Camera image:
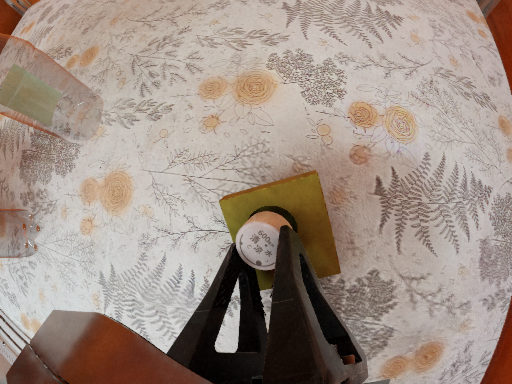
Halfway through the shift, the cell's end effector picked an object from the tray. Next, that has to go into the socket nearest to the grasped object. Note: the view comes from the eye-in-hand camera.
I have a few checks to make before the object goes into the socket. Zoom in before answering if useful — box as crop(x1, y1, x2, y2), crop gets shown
crop(200, 180, 310, 290)
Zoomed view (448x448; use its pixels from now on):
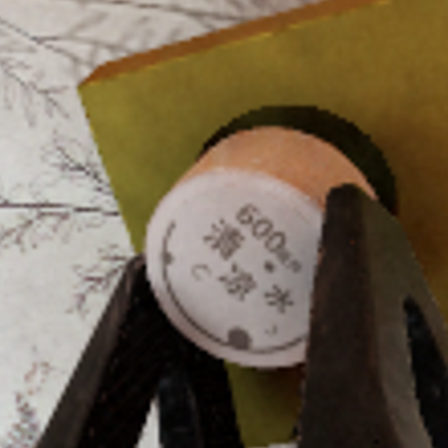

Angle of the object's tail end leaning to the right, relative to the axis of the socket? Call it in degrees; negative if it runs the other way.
-12

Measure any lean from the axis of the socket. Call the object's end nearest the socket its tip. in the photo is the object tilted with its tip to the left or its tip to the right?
right

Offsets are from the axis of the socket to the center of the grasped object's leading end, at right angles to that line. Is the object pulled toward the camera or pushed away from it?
pushed

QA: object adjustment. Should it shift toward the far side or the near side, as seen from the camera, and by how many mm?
Near side, 1.8 mm

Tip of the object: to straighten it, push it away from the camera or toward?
Away

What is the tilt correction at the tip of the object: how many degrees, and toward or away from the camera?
4° away from the camera

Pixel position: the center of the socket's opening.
(291, 206)

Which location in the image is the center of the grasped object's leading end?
(281, 227)

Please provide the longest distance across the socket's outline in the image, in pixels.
211 px

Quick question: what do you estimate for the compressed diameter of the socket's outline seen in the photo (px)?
194 px

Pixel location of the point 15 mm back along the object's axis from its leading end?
(244, 274)

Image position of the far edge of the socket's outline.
(268, 297)

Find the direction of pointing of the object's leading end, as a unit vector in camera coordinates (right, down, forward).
[0.36, -0.24, 0.90]

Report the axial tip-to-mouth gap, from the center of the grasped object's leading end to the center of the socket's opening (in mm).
3.9 mm

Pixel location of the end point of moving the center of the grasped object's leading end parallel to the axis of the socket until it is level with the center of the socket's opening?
(284, 216)

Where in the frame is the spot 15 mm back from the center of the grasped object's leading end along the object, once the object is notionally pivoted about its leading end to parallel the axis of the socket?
(269, 273)
